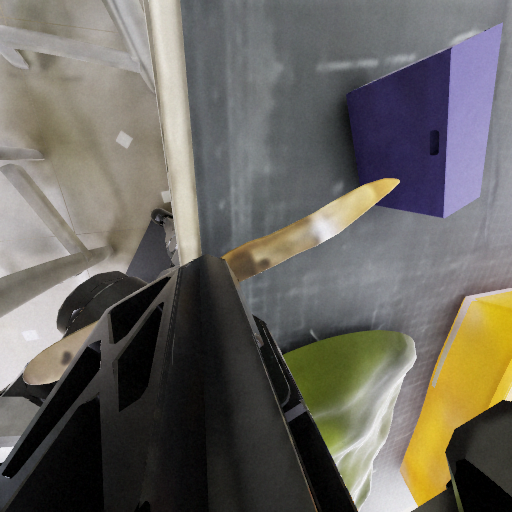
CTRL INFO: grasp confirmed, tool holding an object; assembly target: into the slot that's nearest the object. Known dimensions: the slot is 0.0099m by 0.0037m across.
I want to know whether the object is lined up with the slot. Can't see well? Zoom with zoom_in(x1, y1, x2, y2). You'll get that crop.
zoom_in(302, 40, 512, 250)
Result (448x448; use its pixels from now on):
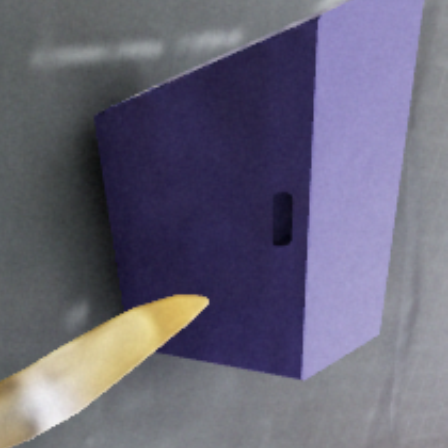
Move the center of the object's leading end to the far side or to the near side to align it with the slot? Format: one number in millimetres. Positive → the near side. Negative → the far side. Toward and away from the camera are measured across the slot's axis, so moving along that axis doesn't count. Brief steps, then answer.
Leading end at (209, 297), slot at (282, 219)
Gap along the axis ≈ 27.8 mm
Pushed straight in, it lands at (331, 228)
Its miss has a component of 39.4 px to the near side
Scale that way ≈ 6.25 px/mm
Offset = 39.4 / 6.25 = 6.3 mm
Answer: -6.3
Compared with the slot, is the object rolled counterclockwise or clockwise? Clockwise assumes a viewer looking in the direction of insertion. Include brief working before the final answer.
Across its leading end, its midline runs from (207, 291) to (212, 303)
Matched to the slot, that would run from (209, 290) to (210, 304)
So it's rolled about 21° counterclockwise
Answer: counterclockwise
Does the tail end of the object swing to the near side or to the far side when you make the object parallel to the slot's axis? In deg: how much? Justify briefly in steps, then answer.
Leading end at (209, 297)
30 mm back along its center line: (51, 380)
If it were straight, that would be at (65, 379)
The difference has a component of 16.2 px to the far side
At about 3.03 px/mm, that's 16.2 / 3.03 = 5.3 mm
Its tail end leans asin(5.3 / 30) = 10° that way, so its leading end points to the near side
Answer: near side, 10°
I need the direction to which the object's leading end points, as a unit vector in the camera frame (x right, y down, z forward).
[0.88, -0.46, -0.06]
